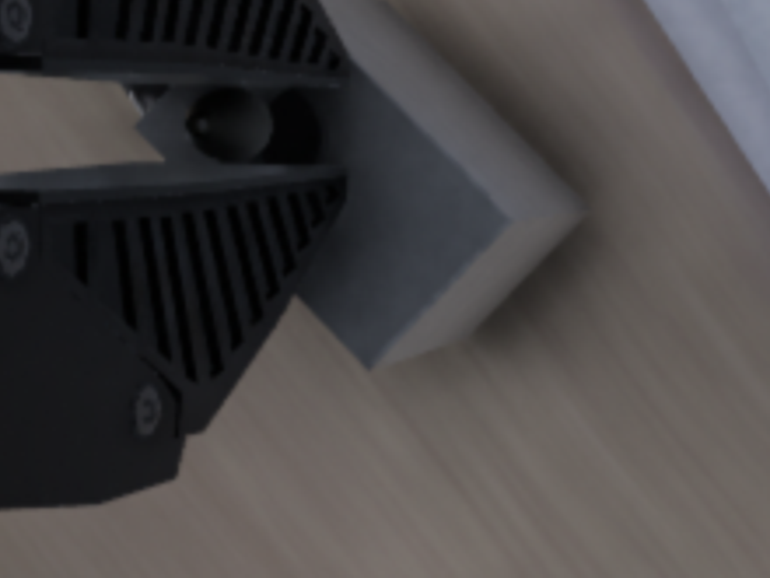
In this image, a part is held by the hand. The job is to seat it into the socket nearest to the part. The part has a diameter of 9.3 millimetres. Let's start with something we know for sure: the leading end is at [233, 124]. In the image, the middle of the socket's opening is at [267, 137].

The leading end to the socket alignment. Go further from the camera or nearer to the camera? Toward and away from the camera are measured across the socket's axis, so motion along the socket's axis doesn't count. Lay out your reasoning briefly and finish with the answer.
Leading end at [233, 124], socket at [267, 137]
Gap along the axis ≈ 1.7 mm
Pushed straight in, it lands at [239, 124]
Its miss has a component of 27.6 px further from the camera
Scale that way ≈ 7.65 px/mm
Offset = 27.6 / 7.65 = 3.6 mm
=> Nearer

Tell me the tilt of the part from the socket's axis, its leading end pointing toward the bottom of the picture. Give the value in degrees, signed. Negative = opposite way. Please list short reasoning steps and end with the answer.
Leading end at [233, 124]
20 mm back along its center line: [197, 125]
If it were straight, that would be at [146, 122]
The difference has a component of 1.7 px toward the bottom of the picture
At about 8.96 px/mm, that's 1.7 / 8.96 = 0.2 mm
Its back end leans asin(0.2 / 20) = 1° that way, so its leading end points toward the top of the picture
=> -1

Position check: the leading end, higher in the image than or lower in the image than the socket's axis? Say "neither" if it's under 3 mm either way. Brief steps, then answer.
Leading end at [233, 124], socket at [267, 137]
Gap along the axis ≈ 1.7 mm
Pushed straight in, it lands at [239, 124]
Its miss has a component of 11.8 px toward the top of the picture
Scale that way ≈ 8.02 px/mm
Offset = 11.8 / 8.02 = 1.5 mm
=> neither

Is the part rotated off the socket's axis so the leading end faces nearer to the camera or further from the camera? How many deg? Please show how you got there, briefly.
If it were straight, the part would be seen about 27° from end-on
It's seen about 11° from end-on
Its back end leans 27 - 11 = 16° nearer to the camera, so its leading end points further from the camera
=> Further, 16 degrees
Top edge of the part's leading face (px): [233, 87]
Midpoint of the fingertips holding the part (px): [237, 125]
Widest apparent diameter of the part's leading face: 79 px
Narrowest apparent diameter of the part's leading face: 74 px
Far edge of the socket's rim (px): [213, 136]
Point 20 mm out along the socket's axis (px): [184, 136]
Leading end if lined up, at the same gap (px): [260, 137]
